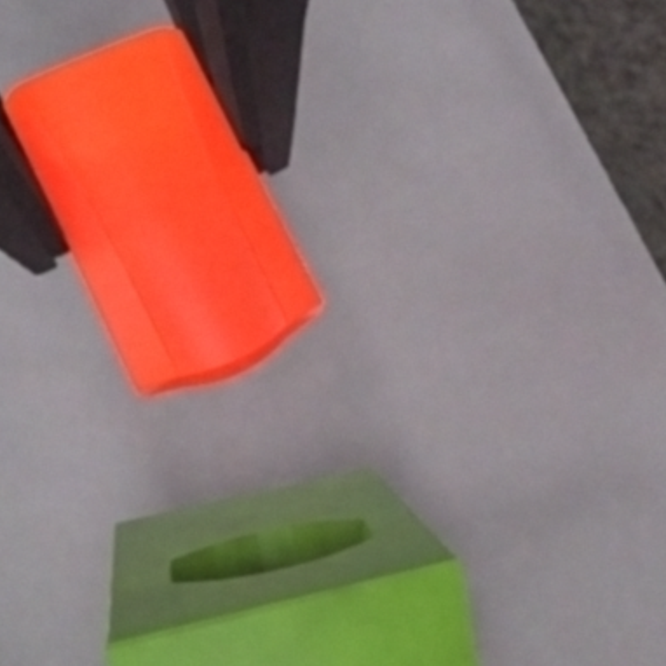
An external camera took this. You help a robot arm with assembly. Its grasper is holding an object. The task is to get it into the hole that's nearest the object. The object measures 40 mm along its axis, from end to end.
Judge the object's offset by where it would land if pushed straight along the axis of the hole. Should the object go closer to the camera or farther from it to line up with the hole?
Farther

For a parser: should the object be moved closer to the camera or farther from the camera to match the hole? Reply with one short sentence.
It should be moved farther from the camera.

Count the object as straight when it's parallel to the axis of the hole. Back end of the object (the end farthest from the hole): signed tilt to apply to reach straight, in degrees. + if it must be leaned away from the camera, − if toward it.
-15.4°

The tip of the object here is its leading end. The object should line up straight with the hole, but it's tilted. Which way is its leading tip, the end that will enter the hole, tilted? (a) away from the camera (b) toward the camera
b

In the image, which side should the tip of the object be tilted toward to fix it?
Left

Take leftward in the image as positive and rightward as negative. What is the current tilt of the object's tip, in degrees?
-16.1°

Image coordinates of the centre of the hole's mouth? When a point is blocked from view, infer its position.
[271, 549]

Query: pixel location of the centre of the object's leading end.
[240, 366]

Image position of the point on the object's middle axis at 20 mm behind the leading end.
[167, 218]

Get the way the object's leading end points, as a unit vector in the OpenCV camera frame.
[0.46, 0.89, -0.09]

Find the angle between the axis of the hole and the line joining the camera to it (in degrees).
72.0

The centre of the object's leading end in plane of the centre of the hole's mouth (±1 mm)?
No

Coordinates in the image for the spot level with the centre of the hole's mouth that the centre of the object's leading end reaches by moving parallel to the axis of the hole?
[275, 571]
